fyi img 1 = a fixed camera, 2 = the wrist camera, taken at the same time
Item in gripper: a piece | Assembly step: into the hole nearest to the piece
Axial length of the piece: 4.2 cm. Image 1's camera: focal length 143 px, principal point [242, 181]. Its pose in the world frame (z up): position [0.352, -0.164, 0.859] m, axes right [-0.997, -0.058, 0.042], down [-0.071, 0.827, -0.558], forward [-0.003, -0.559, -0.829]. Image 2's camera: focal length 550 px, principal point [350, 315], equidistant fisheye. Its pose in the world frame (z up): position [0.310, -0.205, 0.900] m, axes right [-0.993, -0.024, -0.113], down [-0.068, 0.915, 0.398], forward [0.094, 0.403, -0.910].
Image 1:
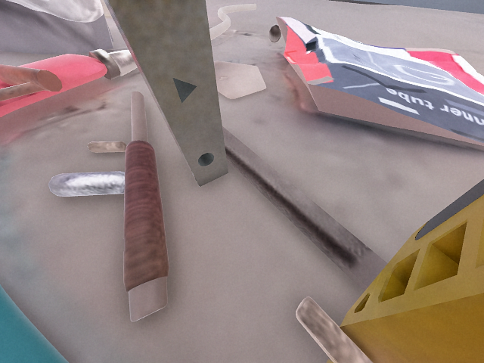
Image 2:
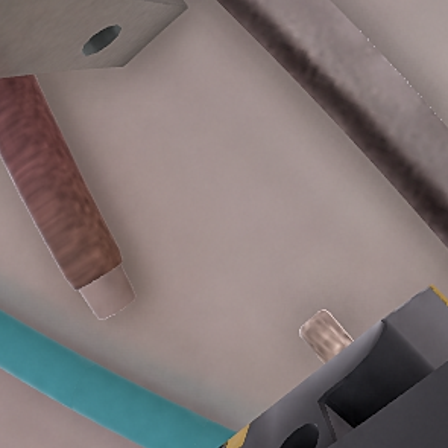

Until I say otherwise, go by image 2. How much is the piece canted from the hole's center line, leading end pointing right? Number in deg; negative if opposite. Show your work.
Leading end at [310, 318]
10 mm back along its center line: [341, 354]
If it were straight, that would be at [337, 355]
The difference has a component of 3.6 px right
At about 4.7 px/mm, that's 3.6 / 4.7 = 0.8 mm
Its back end leans asin(0.8 / 10) = 5° that way, so its leading end points left
So: -5

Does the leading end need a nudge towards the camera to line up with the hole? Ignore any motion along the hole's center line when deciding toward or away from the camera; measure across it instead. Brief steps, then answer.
Image 2: leading end at [310, 318], hole at [101, 40]
Image 1: leading end at [300, 304], hole at [206, 159]
Let g be the gap along the axis, d the offset away from image 2's camera, and s the offset to the right in image 2
s ≈ 1.7 mm
In image 2 it looks 68.2 mm out along the axis: 0.92 g + 0.38 d = 68.2
In image 1 it looks 0.2 mm across the axis (right is positive): -0.59 d + 0.8 s = 0.2
Solving: g = 73.3 mm, d = 2.0 mm
So: Yes

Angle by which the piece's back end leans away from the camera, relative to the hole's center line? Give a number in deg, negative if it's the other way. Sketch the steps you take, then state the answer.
If it were straight, the piece would be seen about 104° from end-on
It's seen about 90° from end-on
Its back end leans 104 - 90 = 14° towards the camera, so its leading end points away from the camera
So: -14

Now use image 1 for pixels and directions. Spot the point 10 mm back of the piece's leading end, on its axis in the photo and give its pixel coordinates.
[330, 337]

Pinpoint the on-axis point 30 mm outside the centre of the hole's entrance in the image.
[233, 202]

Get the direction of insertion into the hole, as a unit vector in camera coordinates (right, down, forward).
[-0.53, -0.71, 0.45]

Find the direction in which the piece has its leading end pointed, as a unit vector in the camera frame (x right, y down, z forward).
[-0.66, -0.52, 0.54]

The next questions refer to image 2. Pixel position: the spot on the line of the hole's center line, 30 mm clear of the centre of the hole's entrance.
[180, 154]

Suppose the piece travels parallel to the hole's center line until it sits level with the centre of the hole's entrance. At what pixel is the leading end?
[110, 38]

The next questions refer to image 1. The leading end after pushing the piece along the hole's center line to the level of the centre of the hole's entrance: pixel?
[208, 162]

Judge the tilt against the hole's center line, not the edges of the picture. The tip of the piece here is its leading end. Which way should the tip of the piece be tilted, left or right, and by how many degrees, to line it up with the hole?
Right, 12 degrees
